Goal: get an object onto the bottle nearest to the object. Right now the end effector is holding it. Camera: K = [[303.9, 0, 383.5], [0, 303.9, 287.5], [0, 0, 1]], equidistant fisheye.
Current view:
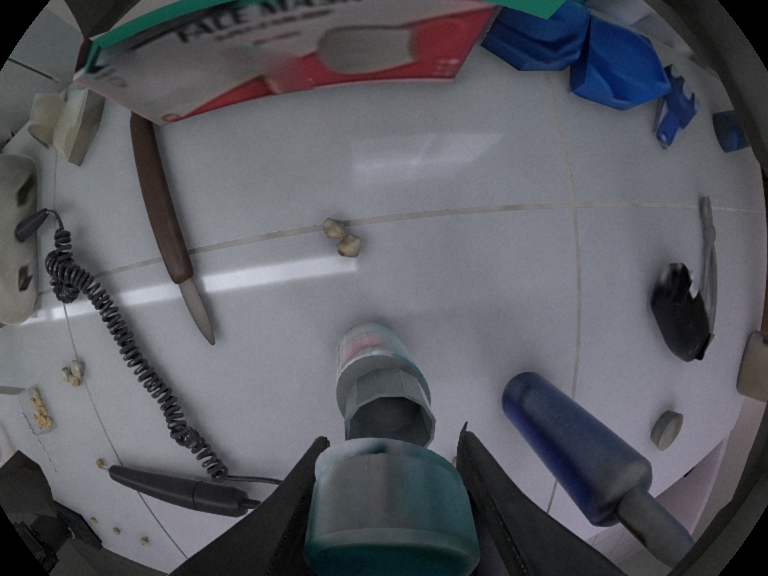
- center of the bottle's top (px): (390, 432)
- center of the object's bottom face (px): (389, 490)
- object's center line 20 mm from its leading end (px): (385, 560)
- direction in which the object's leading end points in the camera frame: [0.06, -0.33, 0.94]
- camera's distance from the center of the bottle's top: 10.4 cm
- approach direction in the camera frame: [-0.06, -0.14, 0.99]
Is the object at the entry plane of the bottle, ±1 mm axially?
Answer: no
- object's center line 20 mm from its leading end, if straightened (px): (396, 553)
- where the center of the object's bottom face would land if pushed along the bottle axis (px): (382, 430)
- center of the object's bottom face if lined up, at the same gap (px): (399, 491)
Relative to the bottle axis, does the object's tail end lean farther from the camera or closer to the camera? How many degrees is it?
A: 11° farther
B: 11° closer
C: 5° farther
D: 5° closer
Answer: A
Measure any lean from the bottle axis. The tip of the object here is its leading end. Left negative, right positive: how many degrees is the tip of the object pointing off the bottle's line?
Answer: 8°
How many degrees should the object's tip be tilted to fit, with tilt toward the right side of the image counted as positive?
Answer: -8°
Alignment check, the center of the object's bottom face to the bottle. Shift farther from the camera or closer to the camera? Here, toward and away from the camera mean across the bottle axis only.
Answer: farther
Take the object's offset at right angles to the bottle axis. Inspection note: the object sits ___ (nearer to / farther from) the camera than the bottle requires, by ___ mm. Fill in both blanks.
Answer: Nearer to, 1 mm
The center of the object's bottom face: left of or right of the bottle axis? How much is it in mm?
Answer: left, 2 mm
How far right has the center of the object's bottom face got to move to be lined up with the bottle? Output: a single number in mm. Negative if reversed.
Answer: 2
